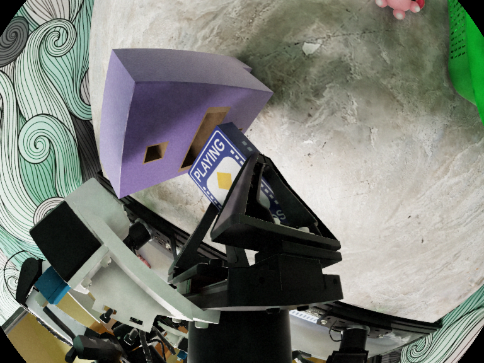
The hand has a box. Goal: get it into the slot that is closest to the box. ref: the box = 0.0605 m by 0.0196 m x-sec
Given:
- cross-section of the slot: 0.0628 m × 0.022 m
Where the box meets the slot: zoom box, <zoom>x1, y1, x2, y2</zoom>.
<zoom>150, 70, 270, 190</zoom>
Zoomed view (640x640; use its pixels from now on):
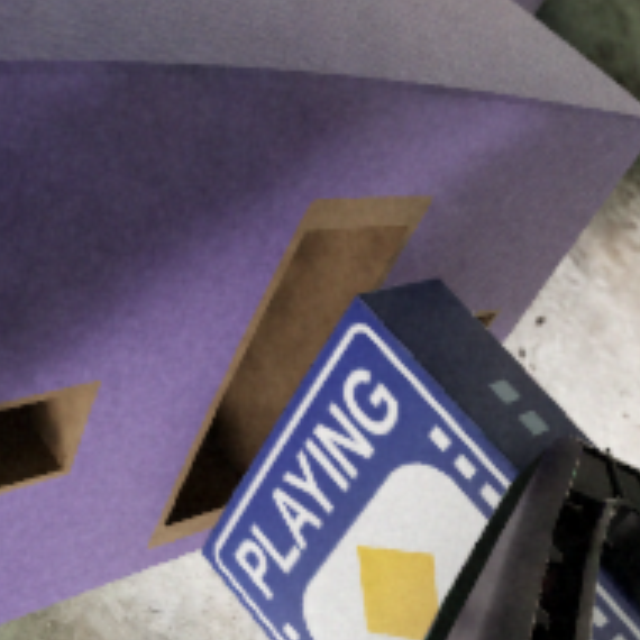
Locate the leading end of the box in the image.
(307, 421)
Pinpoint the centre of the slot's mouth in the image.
(276, 383)
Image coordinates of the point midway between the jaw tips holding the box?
(475, 599)
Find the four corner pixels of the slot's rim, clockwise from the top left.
(305, 230), (410, 224), (256, 496), (163, 527)
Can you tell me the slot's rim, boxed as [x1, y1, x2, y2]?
[163, 224, 410, 527]
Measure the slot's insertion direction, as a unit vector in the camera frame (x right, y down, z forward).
[-0.64, -0.74, 0.20]
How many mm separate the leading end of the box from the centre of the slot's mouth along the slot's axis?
7.6 mm
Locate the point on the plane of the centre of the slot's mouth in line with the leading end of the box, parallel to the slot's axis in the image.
(280, 389)
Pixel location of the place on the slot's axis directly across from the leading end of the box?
(303, 415)
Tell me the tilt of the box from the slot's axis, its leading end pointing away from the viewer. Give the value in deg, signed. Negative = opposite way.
-5
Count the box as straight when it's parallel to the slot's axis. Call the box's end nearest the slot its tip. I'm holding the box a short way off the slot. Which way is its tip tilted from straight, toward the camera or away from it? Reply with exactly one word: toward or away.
toward
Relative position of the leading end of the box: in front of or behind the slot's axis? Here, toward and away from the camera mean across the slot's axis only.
behind
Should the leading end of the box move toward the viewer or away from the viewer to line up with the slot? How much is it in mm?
toward, 2.5 mm
